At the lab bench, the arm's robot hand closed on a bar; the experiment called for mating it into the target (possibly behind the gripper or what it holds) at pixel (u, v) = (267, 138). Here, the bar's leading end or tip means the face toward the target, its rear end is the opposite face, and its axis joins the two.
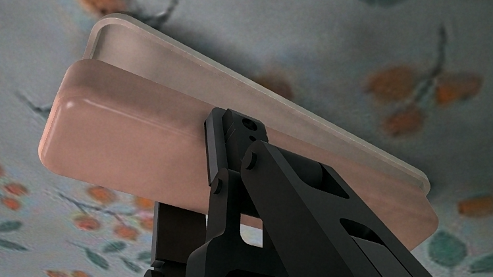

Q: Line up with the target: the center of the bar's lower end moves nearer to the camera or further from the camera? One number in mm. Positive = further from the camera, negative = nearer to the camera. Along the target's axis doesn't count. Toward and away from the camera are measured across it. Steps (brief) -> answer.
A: Leading end at (265, 166), target at (267, 138)
Gap along the axis ≈ 22.7 mm
Pushed straight in, it lands at (268, 135)
Its miss has a component of 3.9 px nearer to the camera
Scale that way ≈ 1.38 px/mm
Offset = 3.9 / 1.38 = 2.8 mm
Answer: 2.8

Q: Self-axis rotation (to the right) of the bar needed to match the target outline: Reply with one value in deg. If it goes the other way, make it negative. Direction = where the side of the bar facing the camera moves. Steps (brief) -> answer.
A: Across its leading end, its midline runs from (58, 94) to (403, 214)
Matched to the target, that would run from (57, 97) to (405, 212)
So it's rolled about 1° to the right
Answer: -1

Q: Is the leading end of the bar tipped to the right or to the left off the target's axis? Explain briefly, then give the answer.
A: Leading end at (265, 166)
10 mm back along its center line: (268, 181)
If it were straight, that would be at (264, 181)
The difference has a component of 4.7 px to the right
At about 2.14 px/mm, that's 4.7 / 2.14 = 2.2 mm
Its rear end leans asin(2.2 / 10) = 13° that way, so its leading end points to the left
Answer: left

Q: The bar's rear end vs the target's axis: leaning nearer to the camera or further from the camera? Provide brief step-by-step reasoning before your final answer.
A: Leading end at (265, 166)
10 mm back along its center line: (268, 181)
If it were straight, that would be at (264, 181)
The difference has a component of 0.8 px nearer to the camera
At about 1.4 px/mm, that's 0.8 / 1.4 = 0.6 mm
Its rear end leans asin(0.6 / 10) = 3° that way, so its leading end points further from the camera
Answer: nearer
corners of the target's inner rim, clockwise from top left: (104, 14), (433, 187), (379, 223), (80, 84)
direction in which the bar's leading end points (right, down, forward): [-0.12, -0.65, 0.75]
